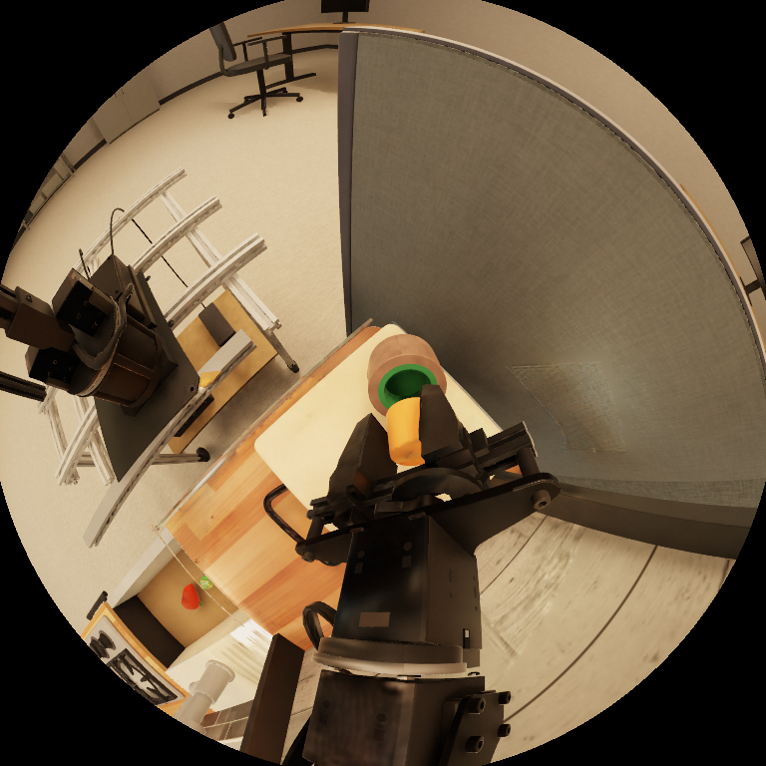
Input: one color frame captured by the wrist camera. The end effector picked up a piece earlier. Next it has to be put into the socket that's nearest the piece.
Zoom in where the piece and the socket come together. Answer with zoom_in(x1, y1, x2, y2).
zoom_in(340, 340, 480, 480)
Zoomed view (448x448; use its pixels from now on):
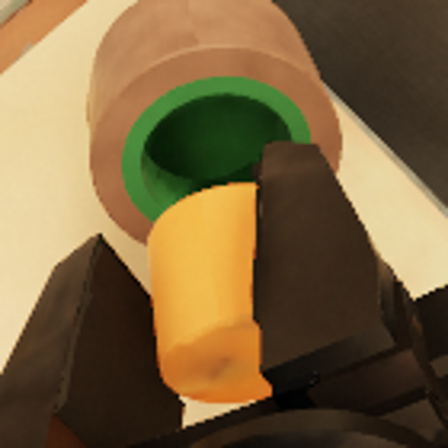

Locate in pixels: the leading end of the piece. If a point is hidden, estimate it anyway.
(228, 234)

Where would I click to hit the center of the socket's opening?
(218, 161)

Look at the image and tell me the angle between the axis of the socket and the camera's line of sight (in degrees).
33°

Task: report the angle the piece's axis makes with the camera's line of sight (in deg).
52°

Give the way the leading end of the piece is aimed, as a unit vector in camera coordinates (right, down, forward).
[-0.08, -0.70, 0.71]

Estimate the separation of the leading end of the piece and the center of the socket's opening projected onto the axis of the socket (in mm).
18.2 mm

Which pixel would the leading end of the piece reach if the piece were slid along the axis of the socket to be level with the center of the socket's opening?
(216, 174)

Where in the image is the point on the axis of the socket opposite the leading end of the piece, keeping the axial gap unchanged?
(231, 221)

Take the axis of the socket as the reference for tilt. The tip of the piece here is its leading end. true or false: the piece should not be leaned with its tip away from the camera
false

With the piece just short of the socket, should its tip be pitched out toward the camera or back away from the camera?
Back away from the camera

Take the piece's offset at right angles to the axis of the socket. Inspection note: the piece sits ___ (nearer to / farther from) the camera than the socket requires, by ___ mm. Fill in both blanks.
Farther from, 2.6 mm

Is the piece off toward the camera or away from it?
away
